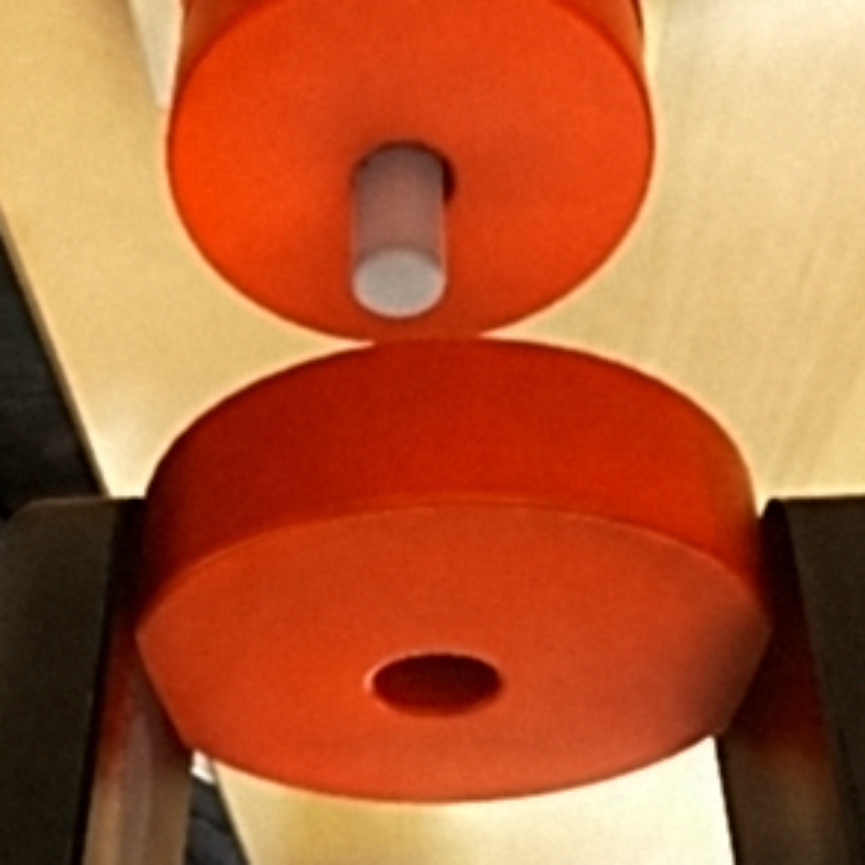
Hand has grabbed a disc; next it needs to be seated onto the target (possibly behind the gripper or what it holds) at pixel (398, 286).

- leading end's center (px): (442, 538)
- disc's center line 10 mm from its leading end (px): (447, 682)
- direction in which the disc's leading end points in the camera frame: [0.01, -0.86, 0.51]
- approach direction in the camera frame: [0.02, -0.87, 0.50]
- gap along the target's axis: 23.3 mm
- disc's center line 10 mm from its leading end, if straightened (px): (446, 683)
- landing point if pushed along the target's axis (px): (435, 262)
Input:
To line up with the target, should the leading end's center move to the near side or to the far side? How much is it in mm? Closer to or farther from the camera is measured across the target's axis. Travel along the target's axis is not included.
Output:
far side, 2.3 mm
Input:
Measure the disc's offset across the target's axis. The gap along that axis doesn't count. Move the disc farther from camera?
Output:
Yes
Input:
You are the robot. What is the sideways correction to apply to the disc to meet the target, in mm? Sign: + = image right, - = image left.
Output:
-2.7 mm
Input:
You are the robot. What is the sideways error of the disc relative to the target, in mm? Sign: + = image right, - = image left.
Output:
+2.7 mm
